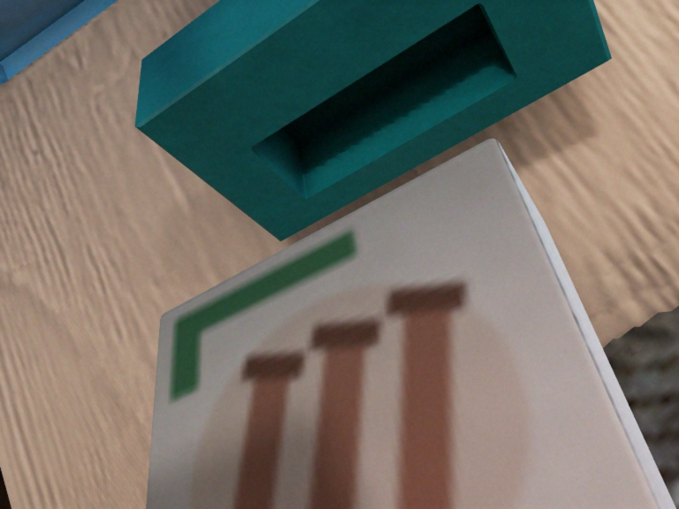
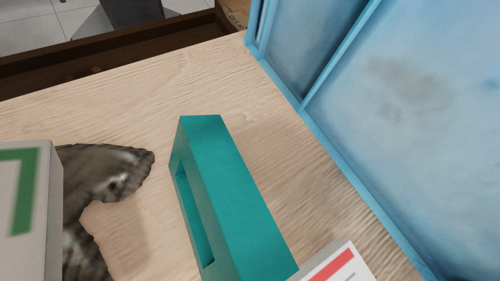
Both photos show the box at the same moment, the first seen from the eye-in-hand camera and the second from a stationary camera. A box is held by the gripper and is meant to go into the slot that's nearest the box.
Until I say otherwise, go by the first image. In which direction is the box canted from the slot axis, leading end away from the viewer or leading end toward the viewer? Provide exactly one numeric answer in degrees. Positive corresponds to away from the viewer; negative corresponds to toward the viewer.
0
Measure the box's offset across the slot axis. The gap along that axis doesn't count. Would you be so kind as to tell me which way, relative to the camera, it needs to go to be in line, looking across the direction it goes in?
Away from the camera
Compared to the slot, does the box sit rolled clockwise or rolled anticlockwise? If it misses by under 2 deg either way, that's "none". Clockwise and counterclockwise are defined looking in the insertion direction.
none
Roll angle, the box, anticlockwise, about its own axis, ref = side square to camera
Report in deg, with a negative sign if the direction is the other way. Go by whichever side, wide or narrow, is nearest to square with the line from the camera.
26
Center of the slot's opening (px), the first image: (381, 113)
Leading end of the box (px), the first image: (345, 268)
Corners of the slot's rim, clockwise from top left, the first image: (249, 148), (481, 1), (518, 78), (305, 199)
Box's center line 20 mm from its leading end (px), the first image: (363, 367)
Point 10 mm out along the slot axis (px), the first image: (388, 138)
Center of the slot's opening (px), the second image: (191, 210)
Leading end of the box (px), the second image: (56, 217)
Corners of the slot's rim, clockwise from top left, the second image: (180, 157), (215, 260), (203, 269), (174, 176)
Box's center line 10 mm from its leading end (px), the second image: (21, 226)
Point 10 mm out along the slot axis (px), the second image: (175, 215)
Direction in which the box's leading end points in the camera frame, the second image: [0.80, -0.10, 0.59]
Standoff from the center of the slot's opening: 0.0604 m
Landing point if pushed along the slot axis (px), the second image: (195, 184)
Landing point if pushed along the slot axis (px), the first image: (308, 71)
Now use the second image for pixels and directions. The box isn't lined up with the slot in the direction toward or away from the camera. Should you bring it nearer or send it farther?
Farther
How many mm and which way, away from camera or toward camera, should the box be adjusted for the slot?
18.5 mm away from the camera.
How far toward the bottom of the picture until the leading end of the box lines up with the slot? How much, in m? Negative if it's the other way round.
0.0151
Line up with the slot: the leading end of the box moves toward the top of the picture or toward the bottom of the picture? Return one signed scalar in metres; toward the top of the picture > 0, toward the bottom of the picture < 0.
-0.0151
